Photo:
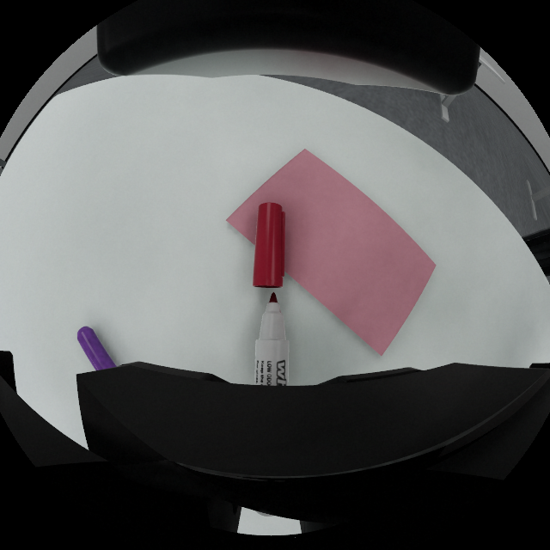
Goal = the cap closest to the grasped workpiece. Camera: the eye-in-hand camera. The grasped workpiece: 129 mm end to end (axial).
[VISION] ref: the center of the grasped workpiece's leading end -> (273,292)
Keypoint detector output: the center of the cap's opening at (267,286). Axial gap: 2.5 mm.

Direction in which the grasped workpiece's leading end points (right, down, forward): [0.02, -0.93, 0.36]
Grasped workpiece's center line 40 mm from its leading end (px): (271,370)

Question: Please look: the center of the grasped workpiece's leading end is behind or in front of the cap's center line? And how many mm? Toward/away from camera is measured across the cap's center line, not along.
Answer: Can't tell exactly from this view: probably between 2.0 mm in front and 25.0 mm behind. A closer look or another angle would help.

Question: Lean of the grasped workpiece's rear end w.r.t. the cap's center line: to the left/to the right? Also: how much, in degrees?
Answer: 0°
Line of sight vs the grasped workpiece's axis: 74°
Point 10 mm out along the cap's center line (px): (267,306)

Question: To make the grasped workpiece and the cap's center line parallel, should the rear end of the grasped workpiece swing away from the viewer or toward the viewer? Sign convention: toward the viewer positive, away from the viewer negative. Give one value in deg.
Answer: -13

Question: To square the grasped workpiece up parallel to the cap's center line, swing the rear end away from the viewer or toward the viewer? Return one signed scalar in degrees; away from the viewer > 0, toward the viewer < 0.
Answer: 13
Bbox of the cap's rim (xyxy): [254, 285, 280, 287]
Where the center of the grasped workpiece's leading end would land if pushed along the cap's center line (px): (273,287)
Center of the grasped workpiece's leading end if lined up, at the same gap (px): (267,291)

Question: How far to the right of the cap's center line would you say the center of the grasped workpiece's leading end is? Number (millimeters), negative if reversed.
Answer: 3.1
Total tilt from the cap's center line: 13°
